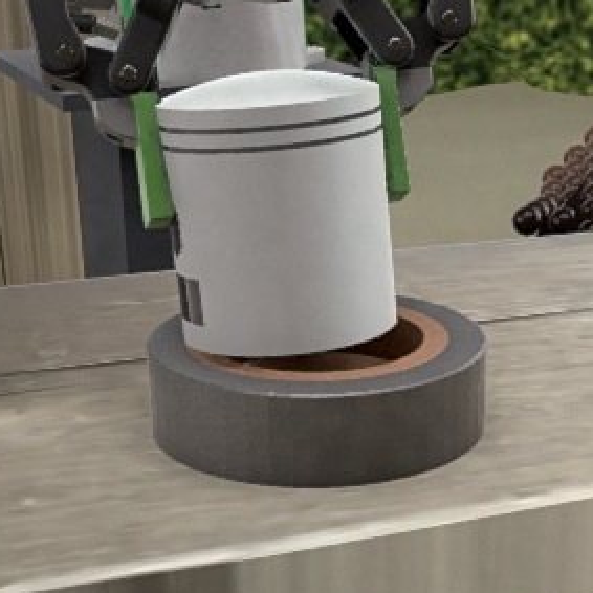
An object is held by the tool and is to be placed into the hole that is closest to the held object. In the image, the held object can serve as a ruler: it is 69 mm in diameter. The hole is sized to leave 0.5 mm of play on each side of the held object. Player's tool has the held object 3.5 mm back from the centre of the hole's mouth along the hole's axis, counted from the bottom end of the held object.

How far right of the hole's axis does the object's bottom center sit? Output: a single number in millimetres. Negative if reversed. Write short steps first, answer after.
Bottom at (290, 327), hole at (317, 336)
Gap along the axis ≈ 3.5 mm
Pushed straight in, it lands at (290, 337)
Its miss has a component of 26.3 px left
Scale that way ≈ 3.07 px/mm
Offset = 26.3 / 3.07 = 8.6 mm
So: -8.6

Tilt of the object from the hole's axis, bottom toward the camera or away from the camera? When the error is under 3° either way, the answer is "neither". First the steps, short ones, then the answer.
If it were straight, the object would be seen about 72° from end-on
It's seen about 76° from end-on
Its top leans 76 - 72 = 4° away from the camera, so its bottom points toward the camera
So: Toward

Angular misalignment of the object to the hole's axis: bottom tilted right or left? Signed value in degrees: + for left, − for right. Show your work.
Bottom at (290, 327)
50 mm back along its center line: (274, 172)
If it were straight, that would be at (286, 173)
The difference has a component of 12.1 px left
At about 3.21 px/mm, that's 12.1 / 3.21 = 3.8 mm
Its top leans asin(3.8 / 50) = 4° that way, so its bottom points right
So: -4
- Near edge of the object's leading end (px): (289, 355)
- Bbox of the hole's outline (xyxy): [209, 305, 423, 372]
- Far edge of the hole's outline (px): (315, 305)
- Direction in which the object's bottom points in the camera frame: [0.08, 0.93, 0.36]
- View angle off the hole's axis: 72°
